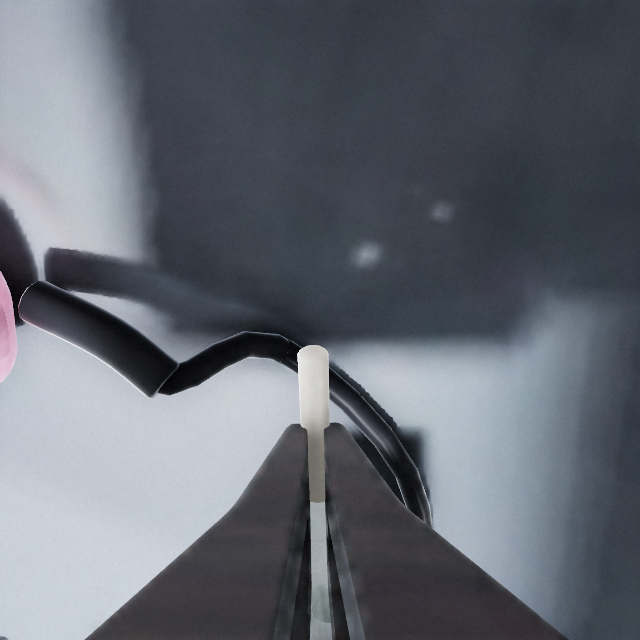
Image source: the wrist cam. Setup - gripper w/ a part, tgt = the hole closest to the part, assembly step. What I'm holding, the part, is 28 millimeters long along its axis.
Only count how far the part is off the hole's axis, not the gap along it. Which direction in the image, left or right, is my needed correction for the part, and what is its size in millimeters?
Right, 1 mm

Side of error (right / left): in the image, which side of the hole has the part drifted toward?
Left

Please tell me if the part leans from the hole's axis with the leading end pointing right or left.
Left

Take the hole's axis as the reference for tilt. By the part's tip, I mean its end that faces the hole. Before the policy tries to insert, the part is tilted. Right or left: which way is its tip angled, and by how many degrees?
Left, 3 degrees

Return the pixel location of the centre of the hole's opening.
(332, 601)

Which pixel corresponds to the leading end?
(317, 495)

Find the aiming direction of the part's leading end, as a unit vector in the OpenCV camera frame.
[0.02, 0.88, 0.47]

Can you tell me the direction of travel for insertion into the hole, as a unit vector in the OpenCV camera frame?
[0.08, 0.88, 0.47]

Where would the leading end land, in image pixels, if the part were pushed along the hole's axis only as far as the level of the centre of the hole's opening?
(328, 603)

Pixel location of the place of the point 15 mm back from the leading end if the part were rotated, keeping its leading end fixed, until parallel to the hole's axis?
(310, 422)

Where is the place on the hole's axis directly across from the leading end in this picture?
(321, 493)
